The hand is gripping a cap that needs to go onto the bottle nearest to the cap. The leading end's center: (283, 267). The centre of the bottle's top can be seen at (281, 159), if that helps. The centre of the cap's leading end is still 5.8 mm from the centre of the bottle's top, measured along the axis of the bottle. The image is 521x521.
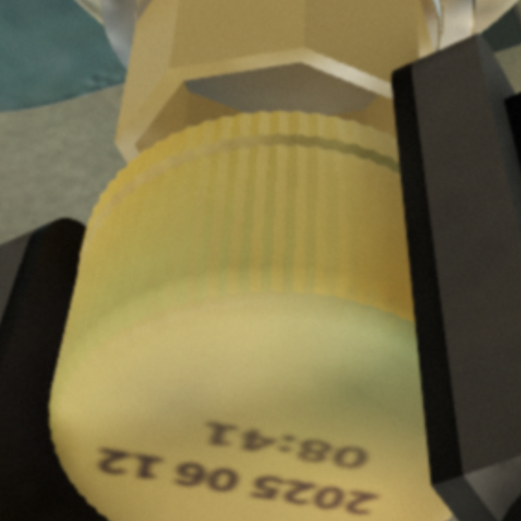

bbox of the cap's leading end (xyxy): [84, 109, 481, 396]
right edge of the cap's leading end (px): (480, 274)
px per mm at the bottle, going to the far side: 7.9
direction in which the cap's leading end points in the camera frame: [-0.01, -0.56, 0.83]
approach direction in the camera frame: [0.01, -0.74, 0.67]
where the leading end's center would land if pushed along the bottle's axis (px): (286, 205)
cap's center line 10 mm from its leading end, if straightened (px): (278, 387)
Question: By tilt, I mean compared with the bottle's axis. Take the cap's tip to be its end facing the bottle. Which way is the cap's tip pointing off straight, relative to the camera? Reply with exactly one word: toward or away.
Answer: away
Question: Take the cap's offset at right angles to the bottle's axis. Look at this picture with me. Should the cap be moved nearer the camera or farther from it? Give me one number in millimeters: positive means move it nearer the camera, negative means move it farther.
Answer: +6.2 mm
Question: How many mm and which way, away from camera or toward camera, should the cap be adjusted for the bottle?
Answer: 6.2 mm toward the camera.
